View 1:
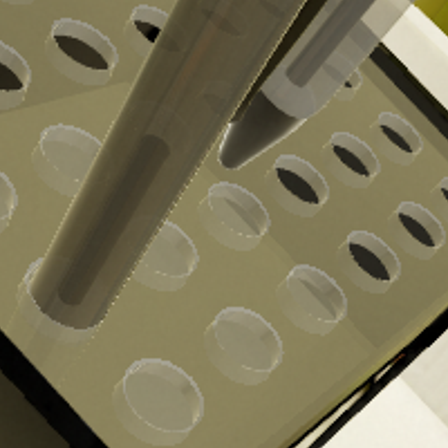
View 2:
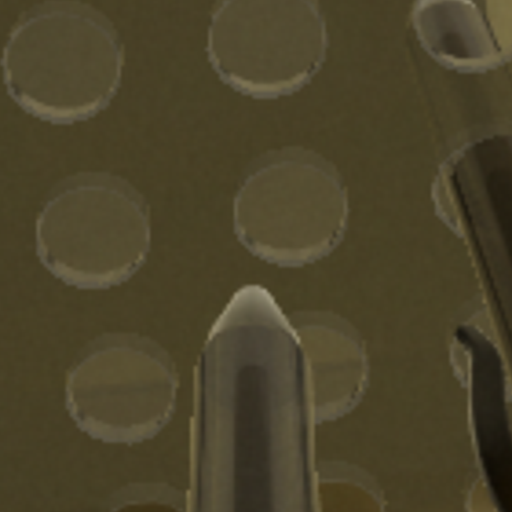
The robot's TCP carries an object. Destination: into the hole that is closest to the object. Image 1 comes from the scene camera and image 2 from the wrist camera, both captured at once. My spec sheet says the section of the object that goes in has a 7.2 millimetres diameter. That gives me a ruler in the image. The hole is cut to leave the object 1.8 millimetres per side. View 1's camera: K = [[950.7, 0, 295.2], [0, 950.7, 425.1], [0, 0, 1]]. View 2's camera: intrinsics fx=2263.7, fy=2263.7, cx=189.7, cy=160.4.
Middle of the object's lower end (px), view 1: (226, 163)
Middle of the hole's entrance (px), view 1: (162, 246)
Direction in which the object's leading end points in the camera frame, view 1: [-0.57, 0.46, 0.68]
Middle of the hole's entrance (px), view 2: (290, 214)
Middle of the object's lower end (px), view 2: (252, 299)
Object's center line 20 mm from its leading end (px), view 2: (253, 395)
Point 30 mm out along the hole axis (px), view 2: (298, 372)
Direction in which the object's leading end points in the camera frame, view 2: [0.02, -0.36, 0.93]
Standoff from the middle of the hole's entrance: 16 mm
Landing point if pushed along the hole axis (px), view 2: (251, 220)
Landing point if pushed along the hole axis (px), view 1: (178, 237)
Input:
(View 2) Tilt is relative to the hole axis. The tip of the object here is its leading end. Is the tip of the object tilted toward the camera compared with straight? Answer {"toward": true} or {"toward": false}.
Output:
{"toward": false}
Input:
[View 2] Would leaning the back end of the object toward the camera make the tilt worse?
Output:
Yes
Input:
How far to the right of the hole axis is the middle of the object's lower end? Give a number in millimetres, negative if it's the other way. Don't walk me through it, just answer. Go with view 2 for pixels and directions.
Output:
-4
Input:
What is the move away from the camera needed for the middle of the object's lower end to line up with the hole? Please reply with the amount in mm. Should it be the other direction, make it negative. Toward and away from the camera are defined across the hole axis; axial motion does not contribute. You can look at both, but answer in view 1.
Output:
-4
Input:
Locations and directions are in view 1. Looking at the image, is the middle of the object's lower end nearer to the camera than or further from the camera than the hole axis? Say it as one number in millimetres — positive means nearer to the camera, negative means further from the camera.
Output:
-4
